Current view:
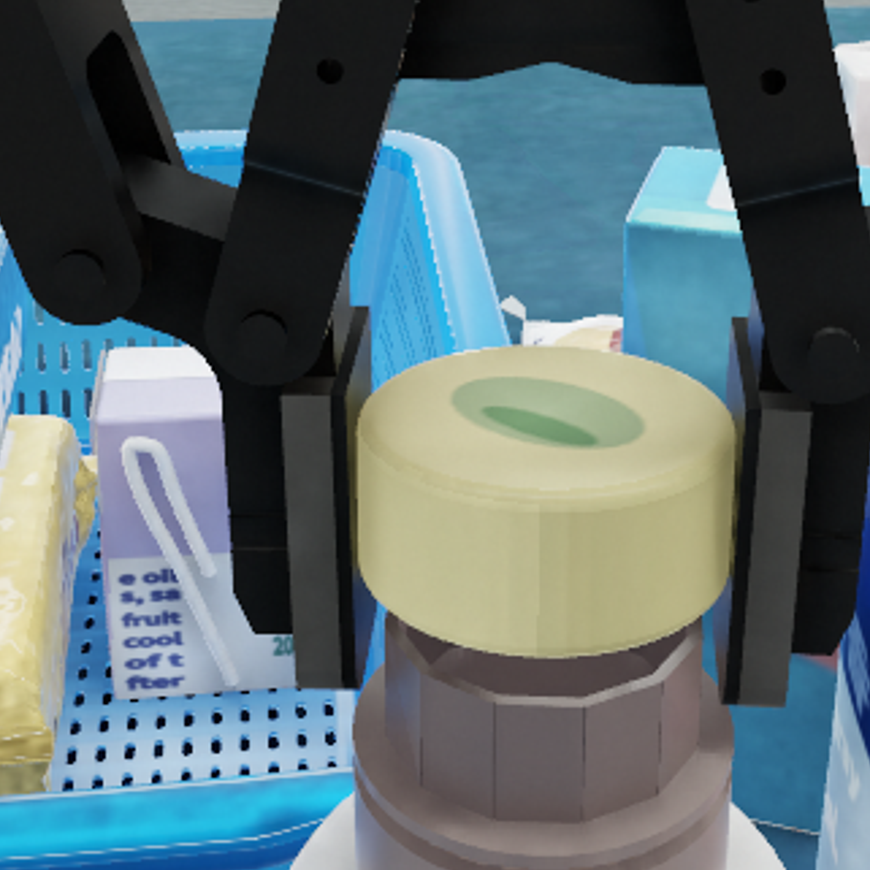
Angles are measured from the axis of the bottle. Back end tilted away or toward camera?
away
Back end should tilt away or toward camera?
toward
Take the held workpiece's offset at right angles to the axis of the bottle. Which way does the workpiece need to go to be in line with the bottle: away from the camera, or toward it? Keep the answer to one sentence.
It needs to go toward the camera.
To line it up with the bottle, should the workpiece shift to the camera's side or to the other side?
the camera's side
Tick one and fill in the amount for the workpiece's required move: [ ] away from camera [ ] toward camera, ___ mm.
Toward camera, 4.2 mm
